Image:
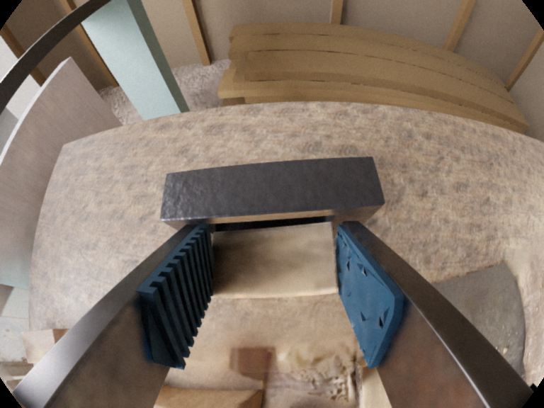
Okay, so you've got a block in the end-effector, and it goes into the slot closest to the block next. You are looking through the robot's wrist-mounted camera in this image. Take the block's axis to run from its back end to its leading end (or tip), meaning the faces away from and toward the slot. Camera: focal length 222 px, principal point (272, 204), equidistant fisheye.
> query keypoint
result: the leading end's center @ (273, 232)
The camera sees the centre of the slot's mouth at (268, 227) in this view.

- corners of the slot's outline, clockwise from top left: (200, 224), (335, 215), (327, 228), (215, 236)
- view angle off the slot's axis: 74°
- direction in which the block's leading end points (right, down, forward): [-0.04, -0.92, 0.39]
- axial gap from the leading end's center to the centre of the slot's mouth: 1 mm
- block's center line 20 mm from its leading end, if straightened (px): (276, 285)
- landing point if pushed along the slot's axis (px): (273, 229)
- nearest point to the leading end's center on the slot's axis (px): (268, 230)
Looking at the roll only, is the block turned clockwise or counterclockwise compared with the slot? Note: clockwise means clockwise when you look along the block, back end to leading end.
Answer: counterclockwise
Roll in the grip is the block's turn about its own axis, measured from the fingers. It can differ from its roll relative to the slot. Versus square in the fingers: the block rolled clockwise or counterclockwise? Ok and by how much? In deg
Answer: counterclockwise, 10°
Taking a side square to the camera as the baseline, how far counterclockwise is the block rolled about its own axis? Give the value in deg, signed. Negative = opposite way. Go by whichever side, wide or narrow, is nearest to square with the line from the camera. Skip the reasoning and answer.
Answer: +10
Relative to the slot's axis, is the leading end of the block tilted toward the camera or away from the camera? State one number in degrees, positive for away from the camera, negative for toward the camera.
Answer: +1
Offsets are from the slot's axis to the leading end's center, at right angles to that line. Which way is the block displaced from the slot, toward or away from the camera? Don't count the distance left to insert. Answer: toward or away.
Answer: away
